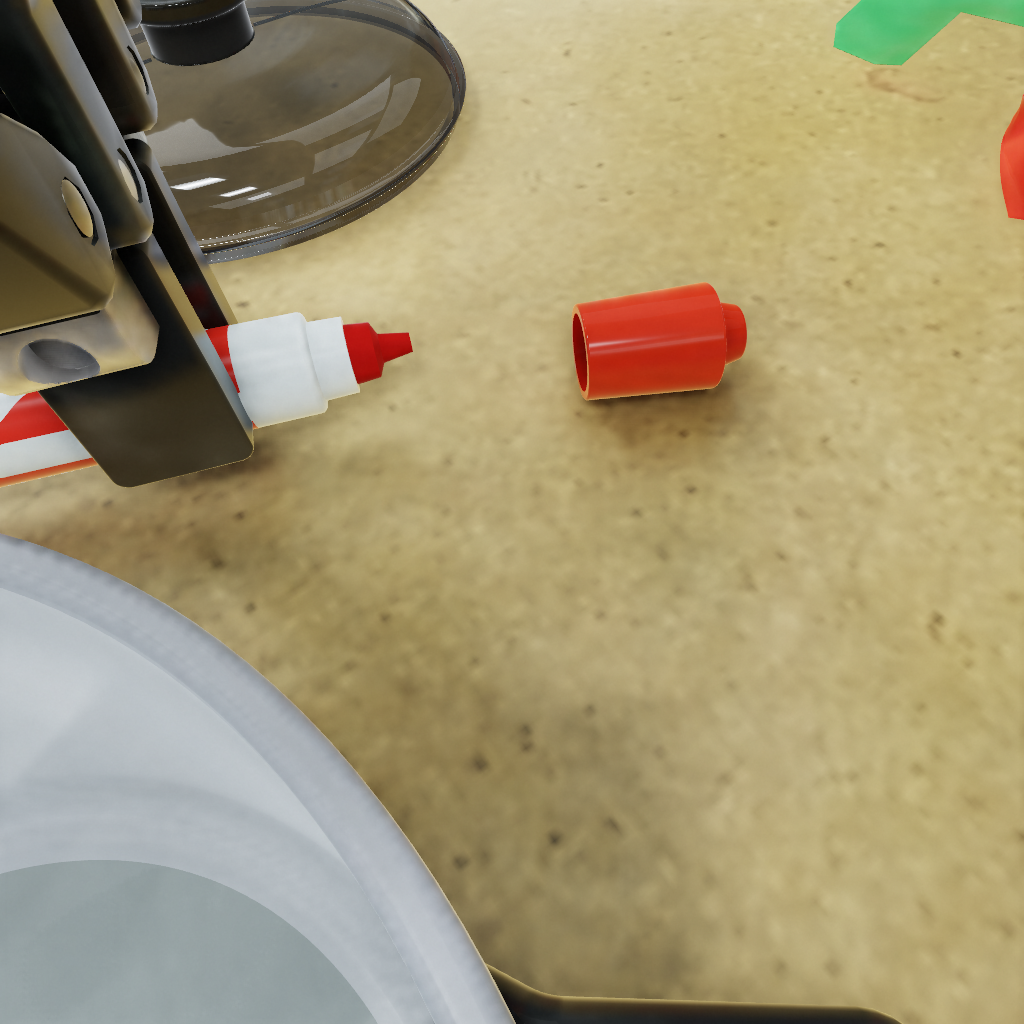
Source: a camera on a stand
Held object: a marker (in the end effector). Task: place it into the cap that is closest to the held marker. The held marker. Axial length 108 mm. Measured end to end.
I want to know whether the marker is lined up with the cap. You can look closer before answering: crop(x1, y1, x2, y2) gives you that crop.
crop(100, 30, 620, 550)
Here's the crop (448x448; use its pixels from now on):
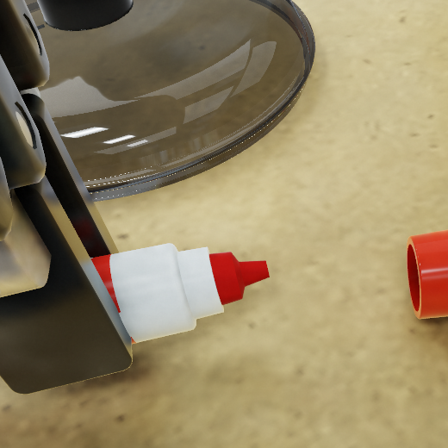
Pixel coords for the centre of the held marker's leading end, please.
(267, 268)
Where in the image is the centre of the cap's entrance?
(413, 278)
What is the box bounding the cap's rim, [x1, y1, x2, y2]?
[407, 244, 419, 311]
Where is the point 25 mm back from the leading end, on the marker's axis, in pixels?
(136, 296)
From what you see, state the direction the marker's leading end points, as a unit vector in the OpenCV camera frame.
[0.97, -0.23, 0.11]
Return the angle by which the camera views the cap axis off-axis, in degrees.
81.2°
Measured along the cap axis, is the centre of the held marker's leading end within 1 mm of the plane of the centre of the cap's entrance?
No
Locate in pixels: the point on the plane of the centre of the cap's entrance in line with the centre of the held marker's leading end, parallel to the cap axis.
(413, 249)
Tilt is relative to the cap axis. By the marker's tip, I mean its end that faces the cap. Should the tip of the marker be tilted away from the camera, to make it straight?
No
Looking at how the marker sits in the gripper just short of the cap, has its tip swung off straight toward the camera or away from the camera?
Its tip has swung 5.1° away from the camera.
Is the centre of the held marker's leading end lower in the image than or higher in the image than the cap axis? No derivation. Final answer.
Higher
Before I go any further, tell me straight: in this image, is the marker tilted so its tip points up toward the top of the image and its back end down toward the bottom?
Yes
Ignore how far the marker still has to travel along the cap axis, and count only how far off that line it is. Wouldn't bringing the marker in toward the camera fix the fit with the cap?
No
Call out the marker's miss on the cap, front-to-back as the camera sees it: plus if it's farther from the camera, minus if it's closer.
-3.8 mm
